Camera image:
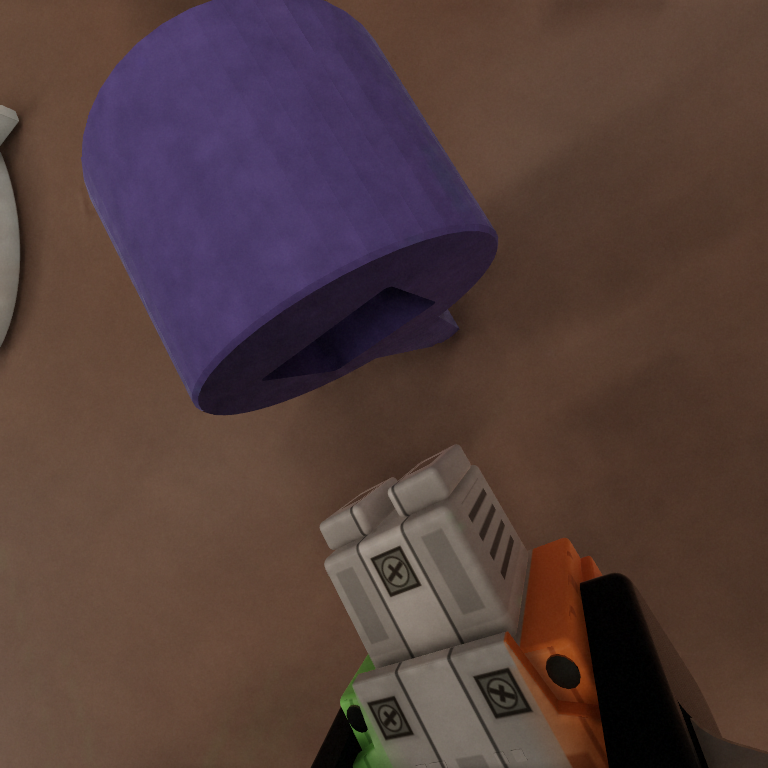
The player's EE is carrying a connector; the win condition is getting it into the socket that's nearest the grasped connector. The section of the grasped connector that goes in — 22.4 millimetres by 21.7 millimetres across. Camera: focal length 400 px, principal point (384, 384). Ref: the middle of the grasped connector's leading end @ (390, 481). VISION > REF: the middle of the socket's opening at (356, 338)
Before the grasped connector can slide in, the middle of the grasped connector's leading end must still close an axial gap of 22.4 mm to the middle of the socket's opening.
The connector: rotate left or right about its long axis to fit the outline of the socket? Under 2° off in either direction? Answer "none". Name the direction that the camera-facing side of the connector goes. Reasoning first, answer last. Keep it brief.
Across its leading end, its midline runs from (340, 507) to (447, 452)
Matched to the socket, that would run from (339, 508) to (447, 452)
So it's rolled about 1° left
So: none
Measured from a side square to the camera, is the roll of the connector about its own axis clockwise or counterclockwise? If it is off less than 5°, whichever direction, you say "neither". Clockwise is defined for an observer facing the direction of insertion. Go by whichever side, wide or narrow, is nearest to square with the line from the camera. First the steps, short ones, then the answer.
Across its leading end, its midline runs from (340, 507) to (447, 452)
Square to the camera, that would run from (330, 516) to (448, 448)
So it's rolled about 29° counterclockwise
So: Counterclockwise
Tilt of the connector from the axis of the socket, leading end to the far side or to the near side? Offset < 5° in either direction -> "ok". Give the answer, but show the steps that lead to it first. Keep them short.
Leading end at (390, 481)
30 mm back along its center line: (485, 656)
If it were straight, that would be at (485, 653)
The difference has a component of 3.1 px to the near side
At about 3.9 px/mm, that's 3.1 / 3.9 = 0.8 mm
Its rear end leans asin(0.8 / 30) = 2° that way, so its leading end points to the far side
So: ok
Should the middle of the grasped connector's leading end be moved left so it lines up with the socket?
No
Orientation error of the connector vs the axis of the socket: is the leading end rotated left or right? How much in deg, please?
0°
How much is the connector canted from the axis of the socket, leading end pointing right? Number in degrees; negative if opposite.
0
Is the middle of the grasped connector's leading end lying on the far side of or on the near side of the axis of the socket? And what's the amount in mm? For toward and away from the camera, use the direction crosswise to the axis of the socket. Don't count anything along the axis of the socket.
Far side, 5.8 mm
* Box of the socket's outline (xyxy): [258, 285, 436, 381]
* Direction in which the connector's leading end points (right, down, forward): [-0.49, -0.86, 0.13]
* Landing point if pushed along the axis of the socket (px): (325, 364)
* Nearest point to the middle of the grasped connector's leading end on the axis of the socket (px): (428, 465)
